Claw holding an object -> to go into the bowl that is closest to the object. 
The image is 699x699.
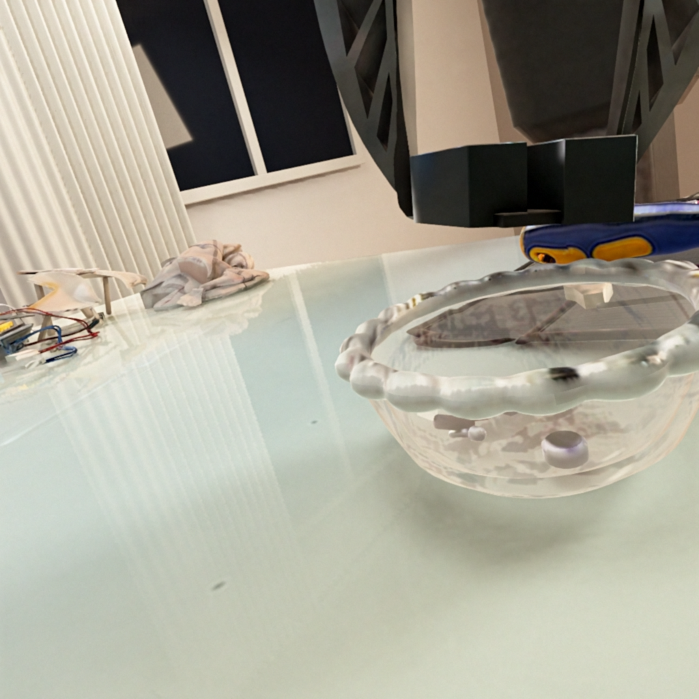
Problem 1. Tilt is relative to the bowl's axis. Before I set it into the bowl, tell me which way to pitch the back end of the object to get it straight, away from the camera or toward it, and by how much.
Toward the camera by 3°

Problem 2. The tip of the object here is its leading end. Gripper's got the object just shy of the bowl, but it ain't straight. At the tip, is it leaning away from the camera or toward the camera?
Toward

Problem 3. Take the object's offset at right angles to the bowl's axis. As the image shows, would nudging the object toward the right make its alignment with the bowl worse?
Yes

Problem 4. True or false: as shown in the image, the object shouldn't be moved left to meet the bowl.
False

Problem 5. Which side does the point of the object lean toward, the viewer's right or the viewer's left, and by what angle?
The viewer's left, 11°

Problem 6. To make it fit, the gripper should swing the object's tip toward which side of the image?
Right

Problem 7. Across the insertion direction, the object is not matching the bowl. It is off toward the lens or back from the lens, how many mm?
Back from the lens, 13.4 mm.

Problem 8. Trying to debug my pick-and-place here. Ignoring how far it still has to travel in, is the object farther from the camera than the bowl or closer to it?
Farther

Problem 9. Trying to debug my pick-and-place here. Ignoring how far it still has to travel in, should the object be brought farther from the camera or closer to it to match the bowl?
Closer
